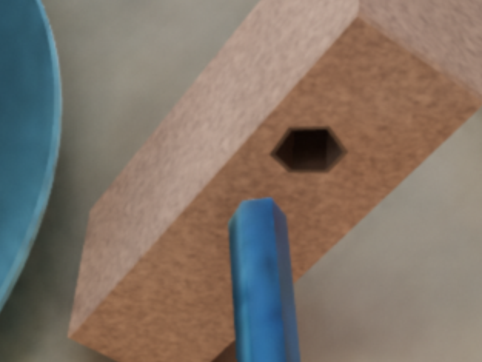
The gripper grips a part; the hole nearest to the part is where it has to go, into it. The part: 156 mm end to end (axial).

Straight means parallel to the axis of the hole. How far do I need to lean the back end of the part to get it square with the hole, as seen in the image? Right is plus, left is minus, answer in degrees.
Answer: -7°

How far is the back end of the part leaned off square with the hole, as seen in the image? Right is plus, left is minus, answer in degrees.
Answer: 7°

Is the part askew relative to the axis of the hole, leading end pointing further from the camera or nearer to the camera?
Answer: Further

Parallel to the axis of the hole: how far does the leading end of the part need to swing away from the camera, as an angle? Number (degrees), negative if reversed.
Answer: -3

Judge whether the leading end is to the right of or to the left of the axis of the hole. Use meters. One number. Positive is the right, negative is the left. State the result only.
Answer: -0.0064

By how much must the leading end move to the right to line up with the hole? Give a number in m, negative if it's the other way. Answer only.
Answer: +0.0064

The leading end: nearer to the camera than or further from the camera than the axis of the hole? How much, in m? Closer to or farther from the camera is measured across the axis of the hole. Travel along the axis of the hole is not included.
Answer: Nearer, 0.0067 m
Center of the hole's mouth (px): (309, 150)
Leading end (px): (257, 214)
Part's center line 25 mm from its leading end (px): (268, 353)
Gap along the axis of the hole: 0.0207 m
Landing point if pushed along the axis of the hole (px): (266, 108)
